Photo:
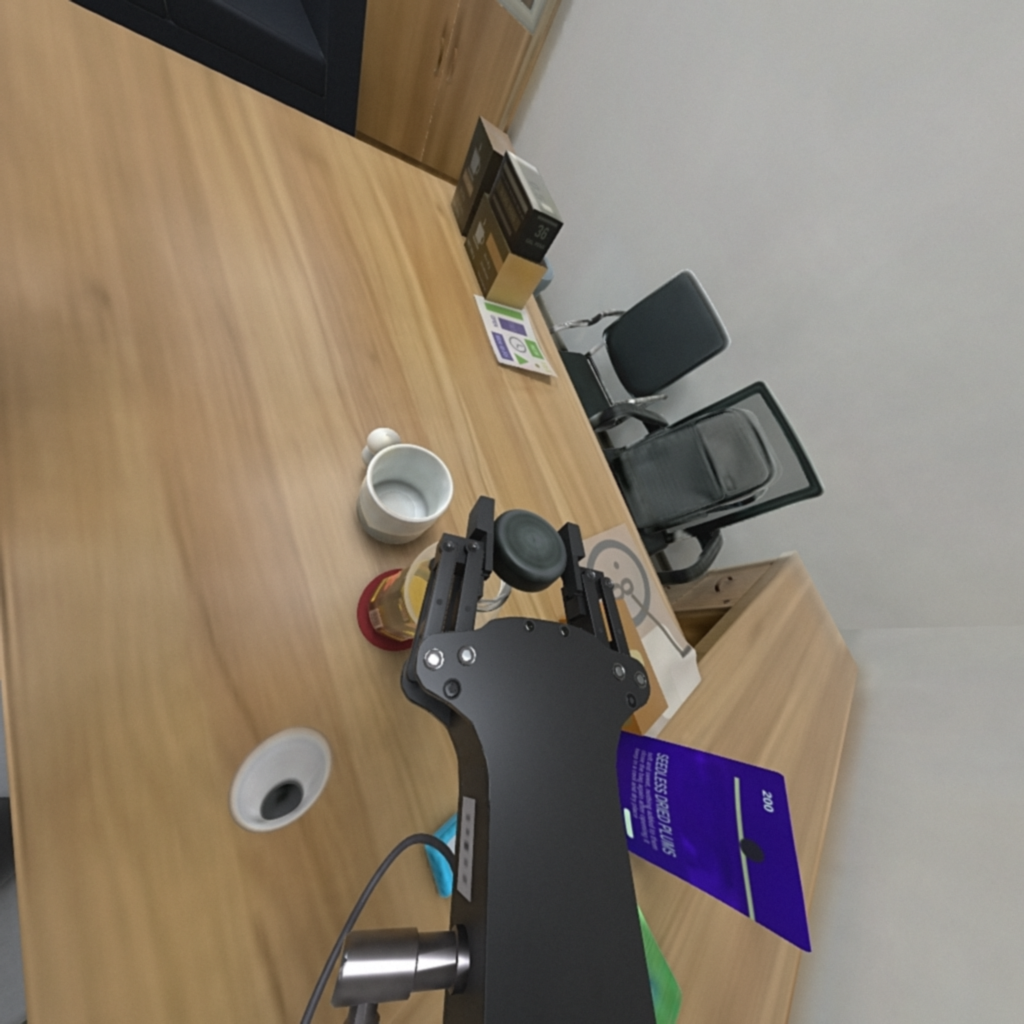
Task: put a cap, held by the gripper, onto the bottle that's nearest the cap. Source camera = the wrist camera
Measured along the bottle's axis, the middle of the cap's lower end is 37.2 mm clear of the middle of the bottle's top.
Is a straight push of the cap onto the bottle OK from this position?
Not yet. Swing the cap's back end 17 deg toward the bottom of the picture and 7 deg nearer to the camera, pivoting on its leading end. Move the cap 2.9 mm toward the bottom of the picture and 0.9 mm further from the camera. Then push it straight on.
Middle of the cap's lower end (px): (520, 554)
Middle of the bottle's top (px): (490, 572)
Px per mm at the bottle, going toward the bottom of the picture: 1.7
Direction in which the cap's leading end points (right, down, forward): [-0.48, 0.60, 0.64]
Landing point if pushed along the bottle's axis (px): (487, 568)
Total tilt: 18 deg
